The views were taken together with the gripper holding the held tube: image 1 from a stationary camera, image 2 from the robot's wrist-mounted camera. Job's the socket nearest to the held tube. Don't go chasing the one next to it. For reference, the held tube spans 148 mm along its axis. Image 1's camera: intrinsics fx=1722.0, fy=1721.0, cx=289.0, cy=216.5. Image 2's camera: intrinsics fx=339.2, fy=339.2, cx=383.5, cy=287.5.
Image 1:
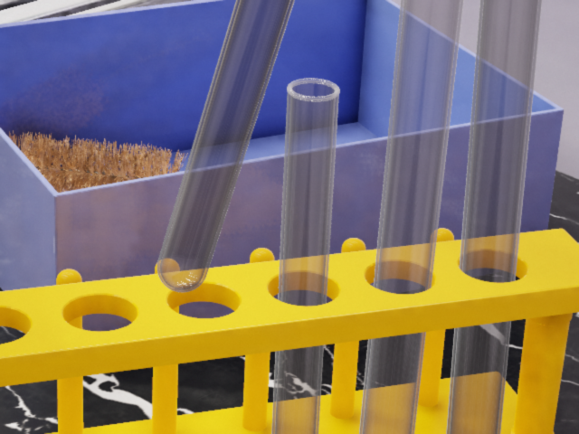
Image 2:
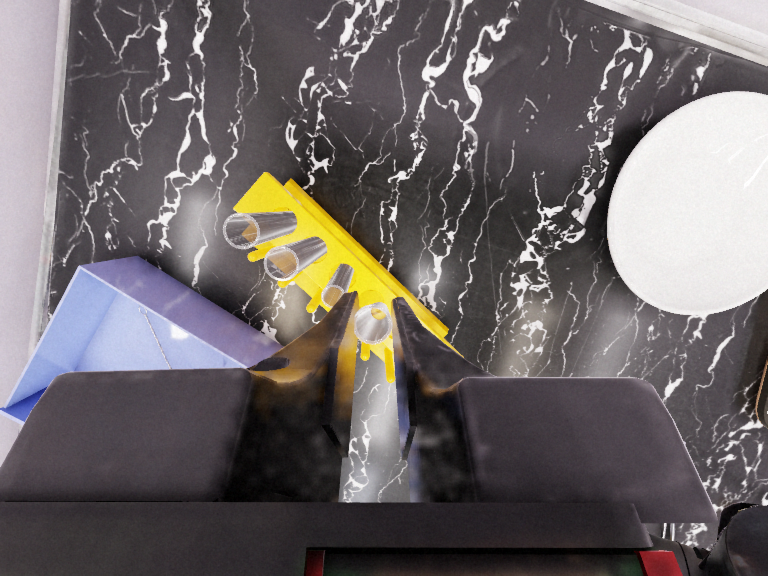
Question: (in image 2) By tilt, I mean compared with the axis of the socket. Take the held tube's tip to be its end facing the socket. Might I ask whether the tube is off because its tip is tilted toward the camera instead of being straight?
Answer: No

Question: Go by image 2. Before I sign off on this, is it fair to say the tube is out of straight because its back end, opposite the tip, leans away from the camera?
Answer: No

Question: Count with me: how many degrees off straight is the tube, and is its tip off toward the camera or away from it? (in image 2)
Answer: 14 degrees, away from the camera.

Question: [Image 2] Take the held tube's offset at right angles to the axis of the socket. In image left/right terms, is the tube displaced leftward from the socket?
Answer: No

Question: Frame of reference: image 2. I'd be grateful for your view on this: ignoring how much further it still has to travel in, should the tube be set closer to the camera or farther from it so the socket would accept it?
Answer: closer

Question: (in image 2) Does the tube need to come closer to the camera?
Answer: Yes.

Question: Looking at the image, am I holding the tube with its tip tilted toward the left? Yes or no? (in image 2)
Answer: No
